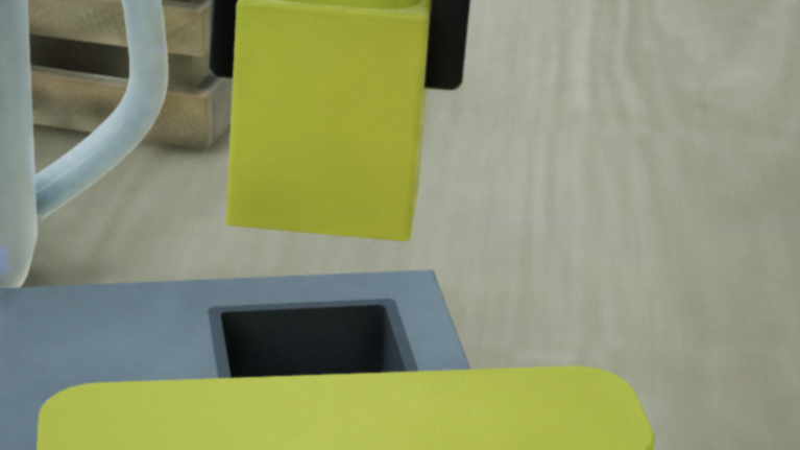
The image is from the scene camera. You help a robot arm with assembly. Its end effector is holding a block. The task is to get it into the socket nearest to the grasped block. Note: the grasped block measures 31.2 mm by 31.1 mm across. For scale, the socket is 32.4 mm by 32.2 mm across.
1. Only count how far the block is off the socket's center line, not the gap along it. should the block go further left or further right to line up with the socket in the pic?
further left
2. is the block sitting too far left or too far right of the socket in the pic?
too far right
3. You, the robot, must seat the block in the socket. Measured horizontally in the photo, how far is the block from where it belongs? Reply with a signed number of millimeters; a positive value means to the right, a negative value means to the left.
+1.7 mm
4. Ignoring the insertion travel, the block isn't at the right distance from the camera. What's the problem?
It's too close to the camera.
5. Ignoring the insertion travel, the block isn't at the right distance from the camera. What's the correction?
Move it farther from the camera.
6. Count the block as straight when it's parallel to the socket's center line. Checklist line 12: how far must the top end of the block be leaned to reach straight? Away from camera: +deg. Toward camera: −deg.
-8°
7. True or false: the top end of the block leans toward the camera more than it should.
False
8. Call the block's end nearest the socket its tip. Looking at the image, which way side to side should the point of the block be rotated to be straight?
Right
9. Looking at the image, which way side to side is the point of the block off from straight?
Left
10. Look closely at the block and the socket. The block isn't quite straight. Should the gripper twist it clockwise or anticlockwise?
anticlockwise
